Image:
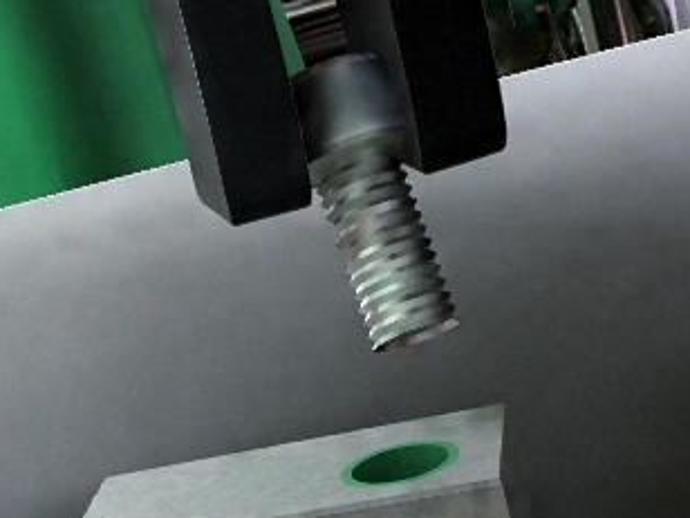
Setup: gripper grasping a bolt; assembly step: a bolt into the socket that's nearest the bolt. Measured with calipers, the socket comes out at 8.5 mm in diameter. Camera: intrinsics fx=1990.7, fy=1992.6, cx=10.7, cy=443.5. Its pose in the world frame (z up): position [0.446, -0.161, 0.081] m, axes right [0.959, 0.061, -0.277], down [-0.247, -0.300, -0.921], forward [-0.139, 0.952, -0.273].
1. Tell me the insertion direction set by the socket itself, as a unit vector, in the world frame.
[0.00, 0.00, -1.00]
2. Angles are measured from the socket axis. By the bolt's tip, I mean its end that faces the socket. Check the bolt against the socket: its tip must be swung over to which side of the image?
Left
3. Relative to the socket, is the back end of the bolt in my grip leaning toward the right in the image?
No
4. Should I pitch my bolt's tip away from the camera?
Yes.
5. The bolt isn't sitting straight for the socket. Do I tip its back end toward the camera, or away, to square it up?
Toward
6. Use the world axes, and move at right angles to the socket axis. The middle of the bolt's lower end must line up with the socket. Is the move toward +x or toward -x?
-x
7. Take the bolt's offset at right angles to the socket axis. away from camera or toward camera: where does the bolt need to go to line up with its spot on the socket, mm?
toward camera, 3 mm
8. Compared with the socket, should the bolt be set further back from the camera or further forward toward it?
Further forward
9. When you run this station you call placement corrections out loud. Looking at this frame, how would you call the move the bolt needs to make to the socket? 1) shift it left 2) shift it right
1
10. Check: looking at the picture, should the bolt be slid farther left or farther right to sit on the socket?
Farther left
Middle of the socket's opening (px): [399, 463]
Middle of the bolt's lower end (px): [416, 335]
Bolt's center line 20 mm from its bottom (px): [340, 124]
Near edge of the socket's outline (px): [403, 480]
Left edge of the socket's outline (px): [350, 475]
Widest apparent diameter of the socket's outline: 101 px
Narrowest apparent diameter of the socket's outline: 33 px
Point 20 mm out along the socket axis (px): [346, 243]
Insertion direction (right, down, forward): [0.28, 0.92, 0.27]
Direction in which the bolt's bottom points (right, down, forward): [0.30, 0.94, -0.17]
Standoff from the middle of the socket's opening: 10 mm
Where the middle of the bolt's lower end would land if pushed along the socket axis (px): [441, 440]
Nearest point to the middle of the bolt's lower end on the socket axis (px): [373, 357]
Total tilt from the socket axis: 25°
